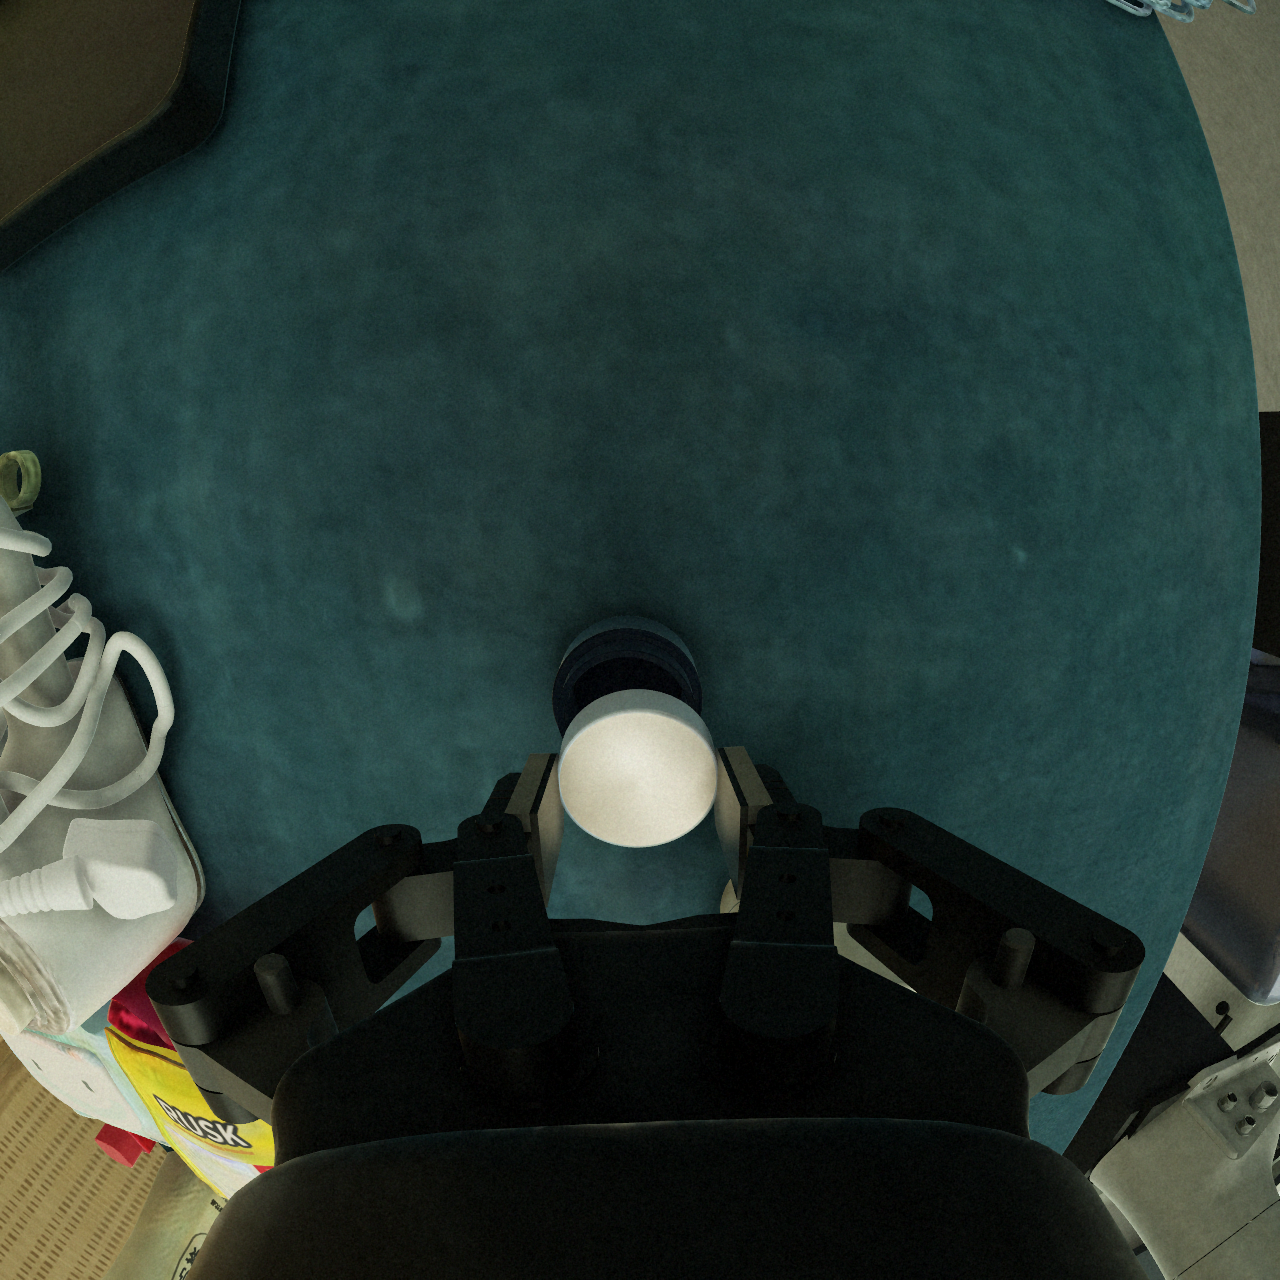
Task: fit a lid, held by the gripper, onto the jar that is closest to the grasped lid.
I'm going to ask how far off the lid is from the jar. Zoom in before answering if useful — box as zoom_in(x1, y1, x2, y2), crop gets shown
zoom_in(460, 580, 800, 920)
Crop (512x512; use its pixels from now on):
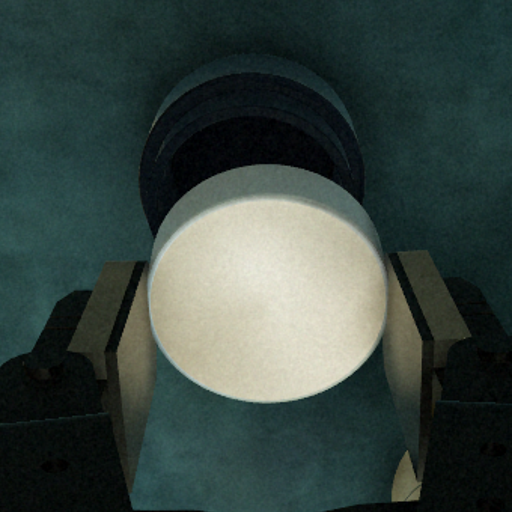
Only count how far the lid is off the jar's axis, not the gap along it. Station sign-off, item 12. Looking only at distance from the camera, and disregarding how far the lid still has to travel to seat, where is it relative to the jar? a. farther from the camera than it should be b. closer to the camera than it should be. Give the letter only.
a
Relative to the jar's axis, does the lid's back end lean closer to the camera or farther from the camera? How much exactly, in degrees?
Farther, 4.8 degrees
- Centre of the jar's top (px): [250, 207]
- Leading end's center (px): [267, 270]
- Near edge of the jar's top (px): [252, 104]
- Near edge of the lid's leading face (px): [269, 163]
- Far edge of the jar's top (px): [249, 302]
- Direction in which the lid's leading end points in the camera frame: [-0.02, -0.32, 0.95]
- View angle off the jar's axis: 20.9 degrees
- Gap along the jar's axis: 2.5 mm
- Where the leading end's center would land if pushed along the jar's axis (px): [267, 264]
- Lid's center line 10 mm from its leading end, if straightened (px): [267, 295]
